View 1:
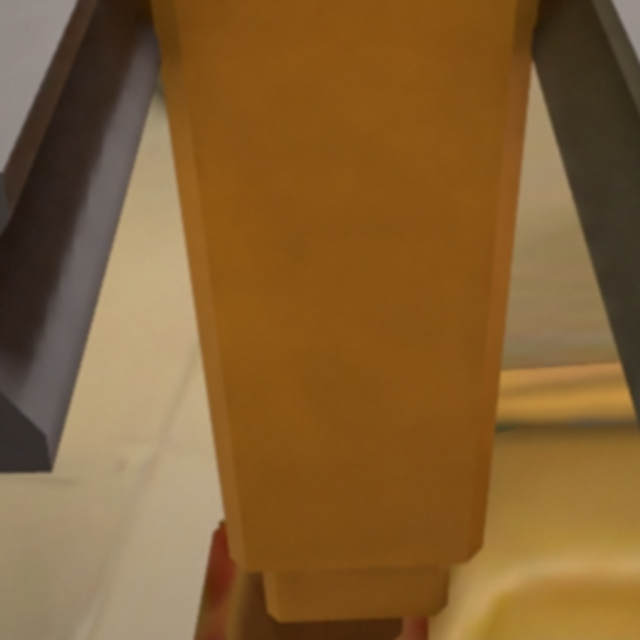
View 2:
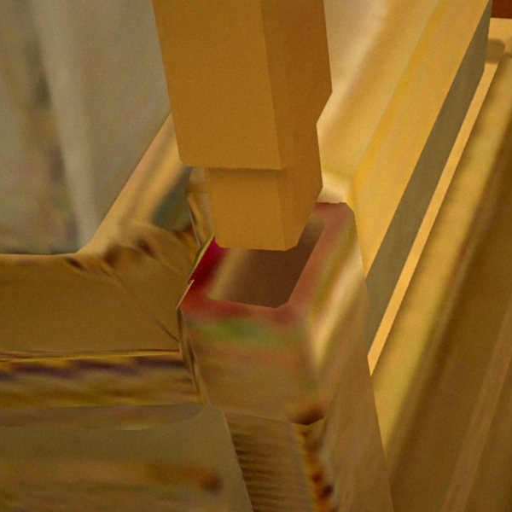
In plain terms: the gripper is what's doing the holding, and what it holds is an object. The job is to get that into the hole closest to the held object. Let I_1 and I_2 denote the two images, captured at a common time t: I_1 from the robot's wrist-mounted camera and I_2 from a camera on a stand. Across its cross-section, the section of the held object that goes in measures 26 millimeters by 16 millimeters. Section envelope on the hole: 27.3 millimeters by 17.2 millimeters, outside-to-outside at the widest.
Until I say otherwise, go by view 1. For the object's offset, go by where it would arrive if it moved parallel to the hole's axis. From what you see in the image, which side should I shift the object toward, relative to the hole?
The left
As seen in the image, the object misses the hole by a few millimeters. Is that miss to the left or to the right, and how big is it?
To the right, 6.7 mm
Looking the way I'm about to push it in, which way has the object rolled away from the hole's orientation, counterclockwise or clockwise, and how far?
Counterclockwise, 7°.
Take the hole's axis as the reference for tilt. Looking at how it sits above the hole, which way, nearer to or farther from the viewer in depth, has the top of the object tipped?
Toward the viewer
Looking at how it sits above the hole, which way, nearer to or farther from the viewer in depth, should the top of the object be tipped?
Away from the viewer
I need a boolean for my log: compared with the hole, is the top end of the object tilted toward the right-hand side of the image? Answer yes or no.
yes
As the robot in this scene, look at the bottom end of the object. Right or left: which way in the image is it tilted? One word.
left
